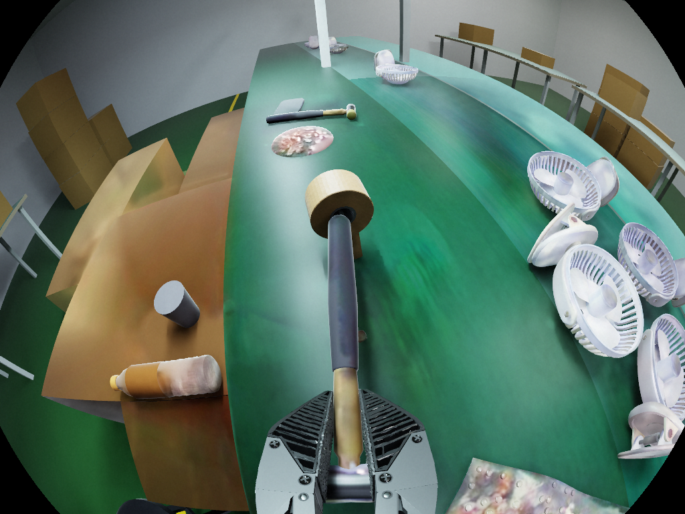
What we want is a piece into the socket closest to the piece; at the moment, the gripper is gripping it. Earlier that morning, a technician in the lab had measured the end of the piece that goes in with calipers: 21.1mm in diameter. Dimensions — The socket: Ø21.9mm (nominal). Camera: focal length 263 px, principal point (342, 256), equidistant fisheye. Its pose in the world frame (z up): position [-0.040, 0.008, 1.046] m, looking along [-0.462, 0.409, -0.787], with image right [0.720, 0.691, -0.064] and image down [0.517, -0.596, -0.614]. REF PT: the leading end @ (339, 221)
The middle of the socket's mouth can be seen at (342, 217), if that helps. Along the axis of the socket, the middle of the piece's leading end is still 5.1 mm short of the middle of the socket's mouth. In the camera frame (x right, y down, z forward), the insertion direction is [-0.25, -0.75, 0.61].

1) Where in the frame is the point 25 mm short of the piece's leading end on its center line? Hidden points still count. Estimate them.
(339, 238)

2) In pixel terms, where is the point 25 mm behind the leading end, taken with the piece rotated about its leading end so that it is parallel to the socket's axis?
(345, 240)

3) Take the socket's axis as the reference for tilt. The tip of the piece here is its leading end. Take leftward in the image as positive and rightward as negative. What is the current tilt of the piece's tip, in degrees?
-11°

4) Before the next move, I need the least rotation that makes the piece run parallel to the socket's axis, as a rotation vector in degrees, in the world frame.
[3, 5, 12]

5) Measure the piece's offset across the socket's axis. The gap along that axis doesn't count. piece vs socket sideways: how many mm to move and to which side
5 mm, right

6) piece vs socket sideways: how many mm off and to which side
5 mm, left

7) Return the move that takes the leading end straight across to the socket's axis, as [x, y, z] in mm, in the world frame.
[2.7, 4.4, 0.1]

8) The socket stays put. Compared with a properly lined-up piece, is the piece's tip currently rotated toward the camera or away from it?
The tip is rotated 9° away from the camera.

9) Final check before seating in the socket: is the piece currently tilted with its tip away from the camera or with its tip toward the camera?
It is tilted with its tip 9° away from the camera.
